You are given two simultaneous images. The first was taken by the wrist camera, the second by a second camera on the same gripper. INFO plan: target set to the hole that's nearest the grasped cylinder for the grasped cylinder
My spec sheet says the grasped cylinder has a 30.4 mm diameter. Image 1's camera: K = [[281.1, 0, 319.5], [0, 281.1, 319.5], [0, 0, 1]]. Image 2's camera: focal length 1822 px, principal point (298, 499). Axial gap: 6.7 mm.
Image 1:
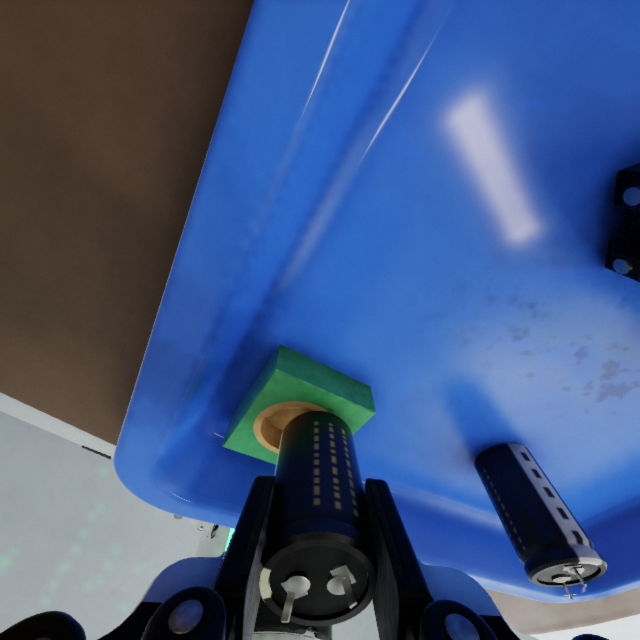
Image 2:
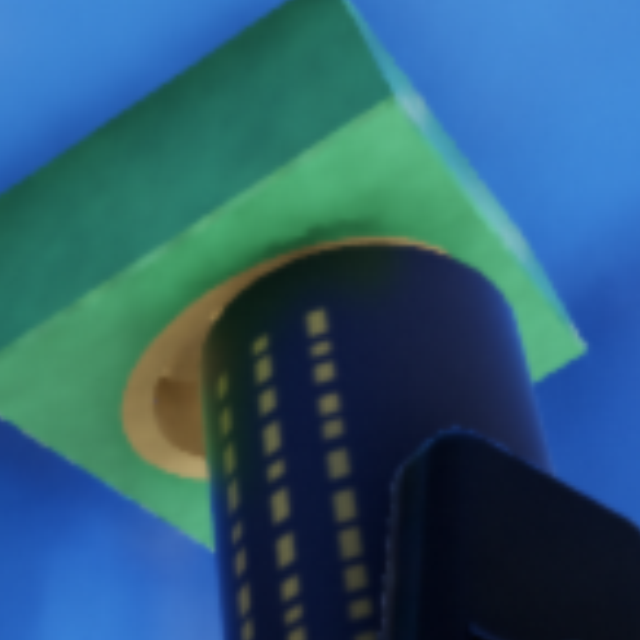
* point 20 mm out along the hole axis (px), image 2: (376, 529)
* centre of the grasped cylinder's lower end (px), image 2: (358, 357)
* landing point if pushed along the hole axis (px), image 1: (317, 428)
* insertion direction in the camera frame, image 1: [-0.01, -0.52, 0.85]
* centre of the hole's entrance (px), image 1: (296, 431)
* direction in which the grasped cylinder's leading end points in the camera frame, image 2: [-0.10, -0.76, 0.64]
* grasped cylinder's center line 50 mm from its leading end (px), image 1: (318, 575)
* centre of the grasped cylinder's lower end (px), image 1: (317, 441)
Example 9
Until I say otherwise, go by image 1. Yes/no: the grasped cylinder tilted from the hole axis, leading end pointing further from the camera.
yes
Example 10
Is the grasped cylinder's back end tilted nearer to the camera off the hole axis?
yes
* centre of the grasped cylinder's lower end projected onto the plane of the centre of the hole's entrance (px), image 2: (333, 304)
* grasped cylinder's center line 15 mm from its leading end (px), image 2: (379, 476)
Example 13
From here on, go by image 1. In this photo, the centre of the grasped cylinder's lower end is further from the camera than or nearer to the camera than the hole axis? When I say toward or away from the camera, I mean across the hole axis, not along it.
nearer
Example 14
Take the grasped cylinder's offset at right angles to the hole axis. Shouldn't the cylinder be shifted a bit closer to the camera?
No
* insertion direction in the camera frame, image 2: [-0.35, -0.81, 0.48]
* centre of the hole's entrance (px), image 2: (302, 366)
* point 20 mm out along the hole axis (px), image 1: (292, 475)
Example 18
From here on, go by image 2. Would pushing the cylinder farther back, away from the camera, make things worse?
No
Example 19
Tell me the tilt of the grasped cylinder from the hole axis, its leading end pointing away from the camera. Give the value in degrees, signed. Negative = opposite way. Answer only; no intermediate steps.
13
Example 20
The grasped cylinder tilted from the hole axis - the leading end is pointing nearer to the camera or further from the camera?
further
